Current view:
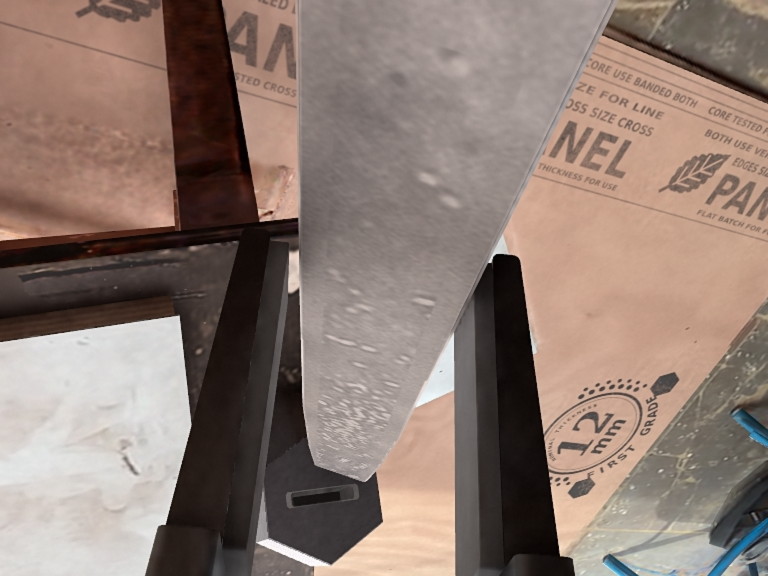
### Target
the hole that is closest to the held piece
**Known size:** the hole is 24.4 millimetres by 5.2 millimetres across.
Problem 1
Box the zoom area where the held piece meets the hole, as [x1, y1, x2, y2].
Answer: [260, 376, 460, 576]
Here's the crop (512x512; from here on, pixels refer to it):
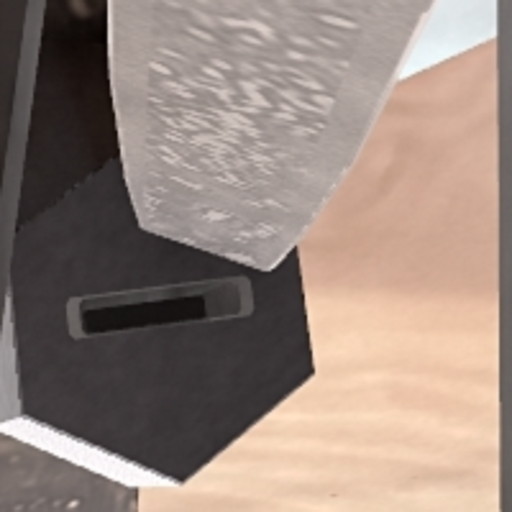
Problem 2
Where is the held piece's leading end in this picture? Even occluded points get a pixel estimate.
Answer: [207, 239]
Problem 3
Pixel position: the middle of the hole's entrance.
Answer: [161, 306]
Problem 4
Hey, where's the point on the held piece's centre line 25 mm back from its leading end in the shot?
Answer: [214, 204]
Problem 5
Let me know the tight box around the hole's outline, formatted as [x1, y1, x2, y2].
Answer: [78, 278, 242, 335]
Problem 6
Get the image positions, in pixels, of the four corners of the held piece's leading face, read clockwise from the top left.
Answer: [143, 206], [278, 252], [271, 273], [136, 227]
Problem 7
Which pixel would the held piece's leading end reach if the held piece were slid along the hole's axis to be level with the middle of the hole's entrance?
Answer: [167, 263]
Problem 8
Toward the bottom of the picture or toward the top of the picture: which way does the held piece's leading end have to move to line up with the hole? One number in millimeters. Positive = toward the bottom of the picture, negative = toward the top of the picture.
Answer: 6.4
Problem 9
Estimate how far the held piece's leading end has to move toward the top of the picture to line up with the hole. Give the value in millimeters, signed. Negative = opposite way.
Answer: -6.4
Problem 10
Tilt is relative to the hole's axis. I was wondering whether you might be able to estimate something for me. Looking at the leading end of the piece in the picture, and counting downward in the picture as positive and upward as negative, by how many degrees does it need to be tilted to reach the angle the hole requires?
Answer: -4°
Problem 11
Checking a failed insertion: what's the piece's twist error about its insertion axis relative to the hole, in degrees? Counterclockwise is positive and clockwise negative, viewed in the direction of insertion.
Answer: -27°
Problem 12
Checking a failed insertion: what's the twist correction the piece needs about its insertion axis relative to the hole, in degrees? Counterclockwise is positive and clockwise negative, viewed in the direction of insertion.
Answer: 27°
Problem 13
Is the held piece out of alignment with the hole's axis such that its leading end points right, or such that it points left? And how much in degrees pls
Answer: 9° right
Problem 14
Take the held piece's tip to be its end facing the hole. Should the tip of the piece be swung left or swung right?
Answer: It should be swung left.
